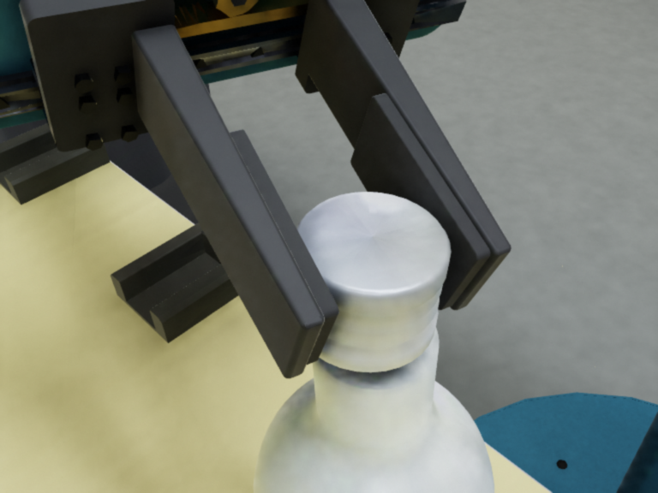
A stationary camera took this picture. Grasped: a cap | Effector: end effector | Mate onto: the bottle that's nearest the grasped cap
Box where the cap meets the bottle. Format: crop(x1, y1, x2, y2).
crop(210, 203, 500, 493)
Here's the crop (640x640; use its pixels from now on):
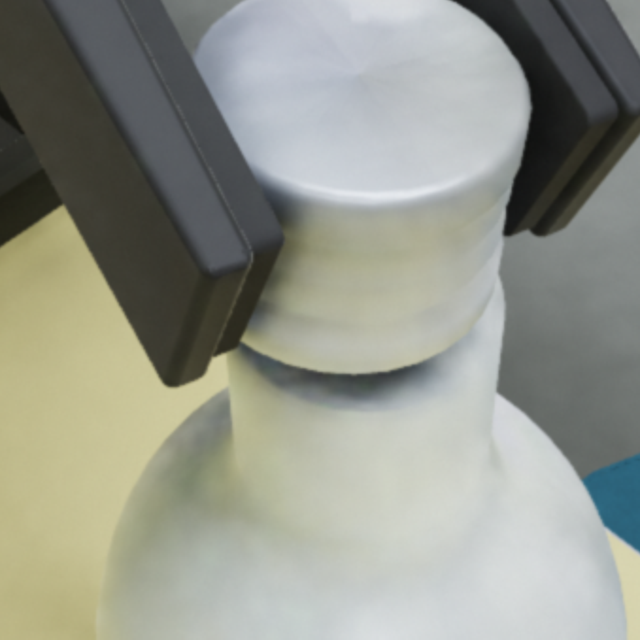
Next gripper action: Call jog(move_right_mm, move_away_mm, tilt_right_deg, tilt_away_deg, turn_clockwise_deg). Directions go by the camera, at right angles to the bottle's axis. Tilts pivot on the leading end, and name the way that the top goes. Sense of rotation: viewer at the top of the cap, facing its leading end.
jog(2.1, 0.4, -4, -1, 0)
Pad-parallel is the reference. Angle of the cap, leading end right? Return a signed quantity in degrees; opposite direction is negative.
0
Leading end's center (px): (340, 256)
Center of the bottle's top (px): (362, 298)
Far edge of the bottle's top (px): (362, 195)
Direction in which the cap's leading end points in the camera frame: [-0.03, 0.74, 0.67]
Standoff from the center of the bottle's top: 6.6 mm
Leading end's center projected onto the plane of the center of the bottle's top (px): (340, 301)
